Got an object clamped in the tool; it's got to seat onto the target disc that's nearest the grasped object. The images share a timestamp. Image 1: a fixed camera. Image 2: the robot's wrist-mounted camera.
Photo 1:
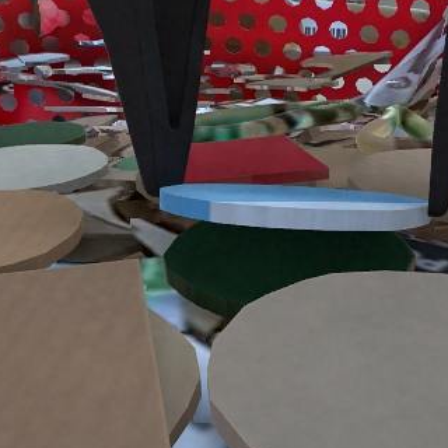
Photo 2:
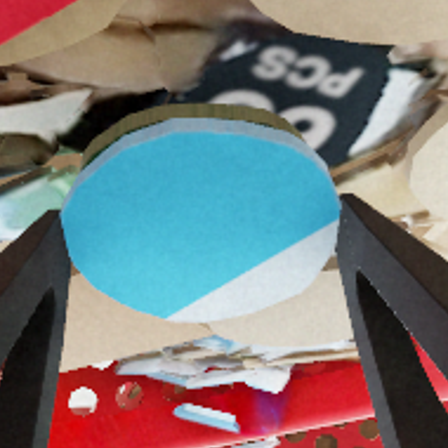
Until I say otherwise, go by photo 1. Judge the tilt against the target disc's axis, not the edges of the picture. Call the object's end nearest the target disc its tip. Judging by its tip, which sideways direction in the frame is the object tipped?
Left
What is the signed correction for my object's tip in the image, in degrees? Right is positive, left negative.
2.6°
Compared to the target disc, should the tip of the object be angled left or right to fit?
Right.
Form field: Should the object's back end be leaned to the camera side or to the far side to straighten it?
The back end should be leaned 14.7° to the camera side.
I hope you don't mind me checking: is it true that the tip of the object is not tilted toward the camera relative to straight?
No
